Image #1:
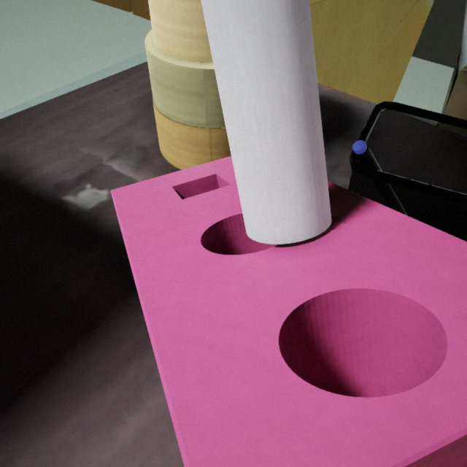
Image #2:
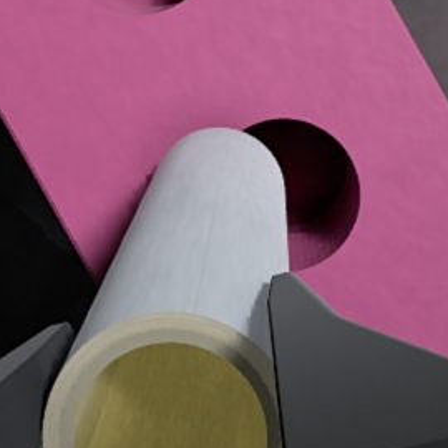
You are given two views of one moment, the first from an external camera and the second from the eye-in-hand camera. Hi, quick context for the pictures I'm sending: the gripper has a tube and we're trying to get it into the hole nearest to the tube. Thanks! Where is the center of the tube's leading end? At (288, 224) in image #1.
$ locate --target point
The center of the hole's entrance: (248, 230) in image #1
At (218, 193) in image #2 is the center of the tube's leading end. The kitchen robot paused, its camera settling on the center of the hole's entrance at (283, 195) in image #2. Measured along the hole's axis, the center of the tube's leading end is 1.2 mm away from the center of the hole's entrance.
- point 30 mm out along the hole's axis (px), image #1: (231, 147)
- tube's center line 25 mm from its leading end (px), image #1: (277, 153)
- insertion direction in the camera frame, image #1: [0.19, 0.89, 0.42]
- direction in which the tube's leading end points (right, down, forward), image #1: [0.19, 0.90, 0.40]
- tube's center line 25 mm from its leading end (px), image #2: (212, 225)
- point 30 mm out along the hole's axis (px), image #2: (285, 232)
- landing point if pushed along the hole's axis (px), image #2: (218, 191)
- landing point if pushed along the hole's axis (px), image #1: (288, 227)
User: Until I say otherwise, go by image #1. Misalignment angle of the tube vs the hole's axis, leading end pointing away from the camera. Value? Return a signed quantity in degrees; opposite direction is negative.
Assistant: -1
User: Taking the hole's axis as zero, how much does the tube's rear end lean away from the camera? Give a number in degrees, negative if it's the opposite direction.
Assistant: 1
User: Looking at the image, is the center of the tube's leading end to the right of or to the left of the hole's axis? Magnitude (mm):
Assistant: 14 mm right
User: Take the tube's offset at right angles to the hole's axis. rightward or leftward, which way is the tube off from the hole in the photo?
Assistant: rightward
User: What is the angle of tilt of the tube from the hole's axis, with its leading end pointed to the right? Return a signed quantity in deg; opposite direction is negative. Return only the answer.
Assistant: 0
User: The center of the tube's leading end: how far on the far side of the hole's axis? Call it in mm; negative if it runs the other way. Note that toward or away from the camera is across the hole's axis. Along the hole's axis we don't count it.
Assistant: -3
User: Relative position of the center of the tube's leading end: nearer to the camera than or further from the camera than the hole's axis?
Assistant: nearer
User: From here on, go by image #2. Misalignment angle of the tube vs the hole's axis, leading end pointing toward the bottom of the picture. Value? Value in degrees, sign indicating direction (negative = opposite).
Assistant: -1
